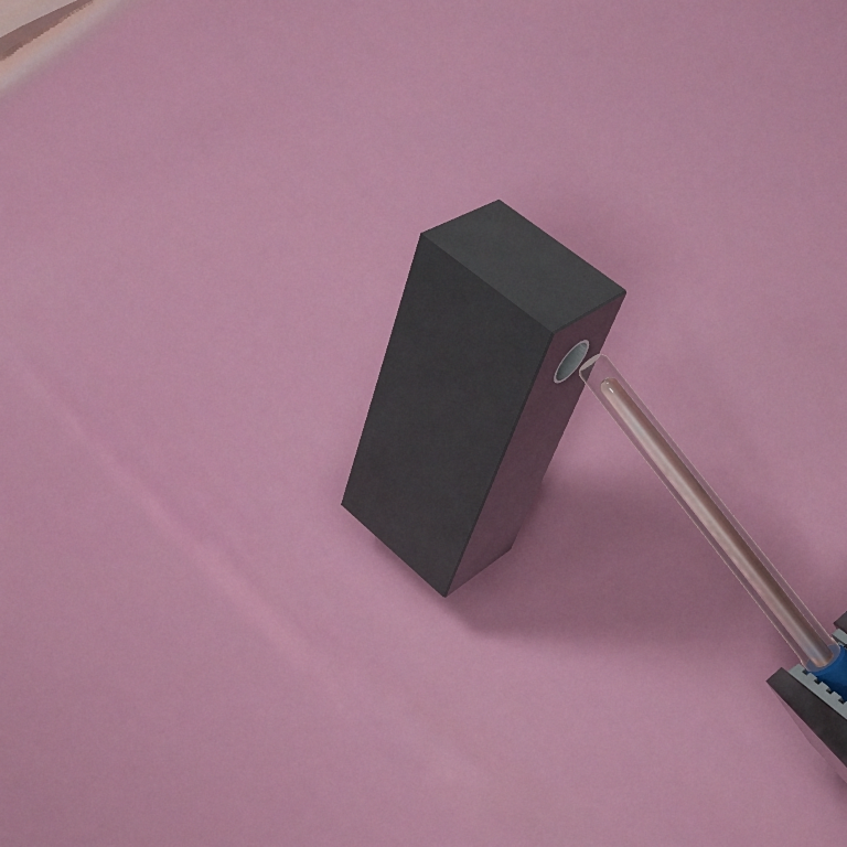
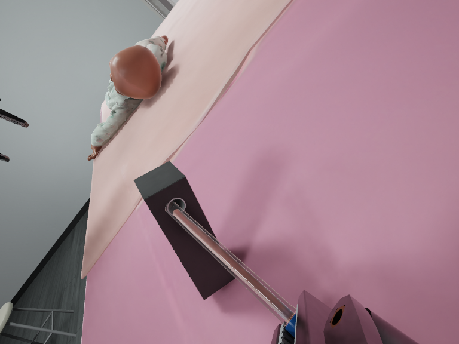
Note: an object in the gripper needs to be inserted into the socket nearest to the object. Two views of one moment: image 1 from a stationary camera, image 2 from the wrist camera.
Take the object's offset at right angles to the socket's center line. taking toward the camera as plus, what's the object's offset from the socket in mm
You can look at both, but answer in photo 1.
+6.4 mm
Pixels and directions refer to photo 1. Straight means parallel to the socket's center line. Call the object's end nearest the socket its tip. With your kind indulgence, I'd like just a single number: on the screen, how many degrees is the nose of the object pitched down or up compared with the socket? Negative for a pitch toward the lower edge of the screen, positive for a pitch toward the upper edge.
+14°
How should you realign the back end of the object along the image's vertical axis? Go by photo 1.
Tilt it up
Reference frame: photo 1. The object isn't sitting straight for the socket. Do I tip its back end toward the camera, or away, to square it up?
Toward
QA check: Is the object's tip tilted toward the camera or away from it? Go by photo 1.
The tip is tilted 30° toward the camera.
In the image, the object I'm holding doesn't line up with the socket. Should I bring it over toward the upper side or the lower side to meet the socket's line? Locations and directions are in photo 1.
lower
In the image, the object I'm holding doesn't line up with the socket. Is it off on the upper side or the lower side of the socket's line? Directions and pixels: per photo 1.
upper
